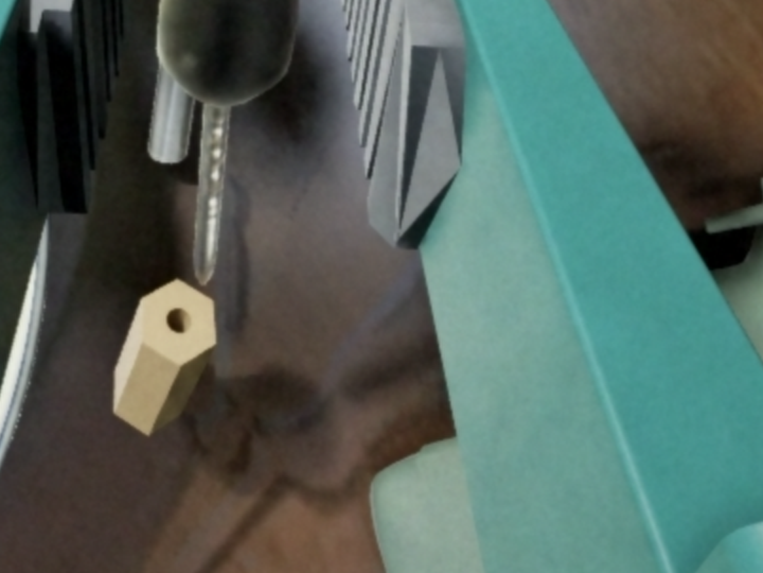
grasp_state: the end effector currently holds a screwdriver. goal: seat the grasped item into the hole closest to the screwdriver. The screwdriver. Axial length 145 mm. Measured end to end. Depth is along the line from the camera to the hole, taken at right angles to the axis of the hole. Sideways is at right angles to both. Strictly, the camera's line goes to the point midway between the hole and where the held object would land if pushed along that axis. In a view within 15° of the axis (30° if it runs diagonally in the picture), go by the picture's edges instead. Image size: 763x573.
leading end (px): (202, 282)
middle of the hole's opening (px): (178, 320)
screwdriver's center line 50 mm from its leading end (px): (222, 101)

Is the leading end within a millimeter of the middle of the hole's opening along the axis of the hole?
no
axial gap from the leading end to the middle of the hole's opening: 1.11 cm
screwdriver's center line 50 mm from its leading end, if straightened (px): (275, 117)
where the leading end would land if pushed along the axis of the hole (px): (189, 310)

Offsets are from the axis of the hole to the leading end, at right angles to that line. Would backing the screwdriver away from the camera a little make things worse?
Yes

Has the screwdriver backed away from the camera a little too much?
Yes

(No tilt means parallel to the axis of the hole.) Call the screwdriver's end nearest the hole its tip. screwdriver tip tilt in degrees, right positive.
10

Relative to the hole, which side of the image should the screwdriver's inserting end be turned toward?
Left
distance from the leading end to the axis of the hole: 0.31 cm
